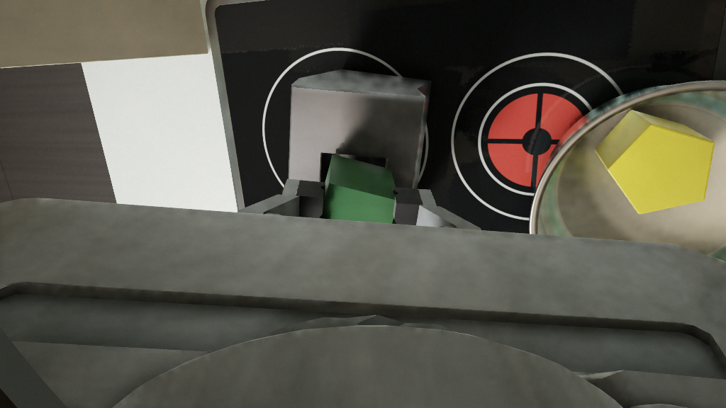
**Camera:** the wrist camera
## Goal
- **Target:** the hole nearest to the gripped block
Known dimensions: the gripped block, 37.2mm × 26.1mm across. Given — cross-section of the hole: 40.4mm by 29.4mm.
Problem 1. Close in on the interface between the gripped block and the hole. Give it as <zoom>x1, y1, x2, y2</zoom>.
<zoom>250, 120, 440, 310</zoom>
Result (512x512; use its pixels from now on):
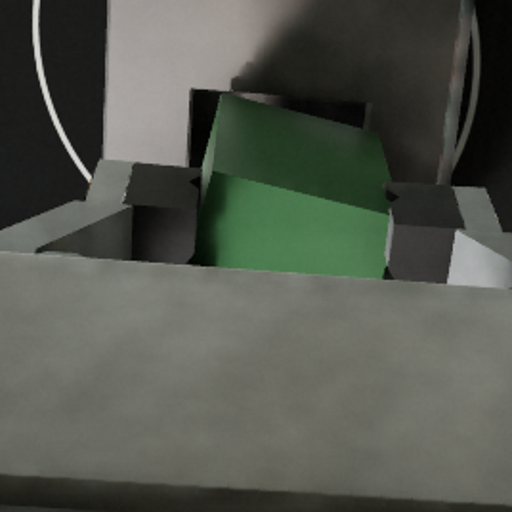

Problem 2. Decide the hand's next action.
Turn the gripped block 10° counterclockwise, as seen from its back end. Then slide it straight in.

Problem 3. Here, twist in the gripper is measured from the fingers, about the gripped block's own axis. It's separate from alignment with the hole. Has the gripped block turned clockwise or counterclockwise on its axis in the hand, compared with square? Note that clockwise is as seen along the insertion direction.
Clockwise

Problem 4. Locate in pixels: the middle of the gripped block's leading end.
(270,216)

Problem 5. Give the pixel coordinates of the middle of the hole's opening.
(271,212)

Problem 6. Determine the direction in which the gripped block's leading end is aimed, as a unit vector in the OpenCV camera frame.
[-0.03, -0.38, 0.93]

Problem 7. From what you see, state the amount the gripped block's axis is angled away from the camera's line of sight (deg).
22°

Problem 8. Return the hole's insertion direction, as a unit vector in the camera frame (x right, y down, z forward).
[-0.01, -0.35, 0.94]

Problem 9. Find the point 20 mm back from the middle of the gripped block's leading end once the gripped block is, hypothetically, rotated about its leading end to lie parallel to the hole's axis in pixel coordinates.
(269,261)

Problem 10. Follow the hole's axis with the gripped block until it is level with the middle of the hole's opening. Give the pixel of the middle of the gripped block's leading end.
(270,213)
